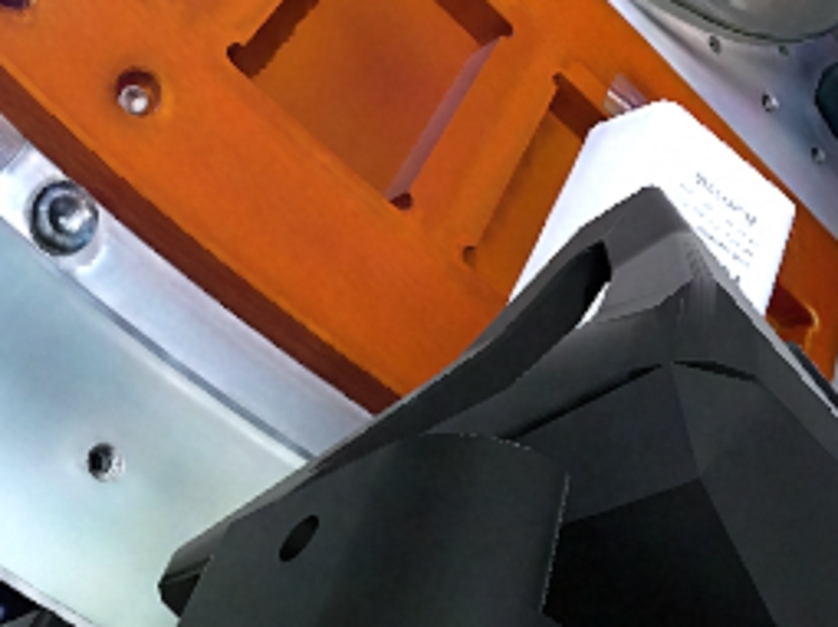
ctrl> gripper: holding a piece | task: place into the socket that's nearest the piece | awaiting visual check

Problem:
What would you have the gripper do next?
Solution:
Swing the piece's tail end 4.7 degrees up in the image and 8.6 degrees farther from the camera, pivoting on its leading end. Twist it 4.3 degrees clockwise, as seen from its tail end. Shift the piece 12.8 mm up in the image and 11.0 mm farther from the camera. Then guide it straight in.

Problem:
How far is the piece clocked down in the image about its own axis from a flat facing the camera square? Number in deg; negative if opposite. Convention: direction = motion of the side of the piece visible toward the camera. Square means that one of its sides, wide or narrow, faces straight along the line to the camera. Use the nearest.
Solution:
-35.2
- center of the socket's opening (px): x=584, y=220
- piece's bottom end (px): x=607, y=289
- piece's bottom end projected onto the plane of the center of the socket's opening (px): x=564, y=300
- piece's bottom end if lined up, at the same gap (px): x=626, y=205
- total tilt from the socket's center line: 9.8 degrees
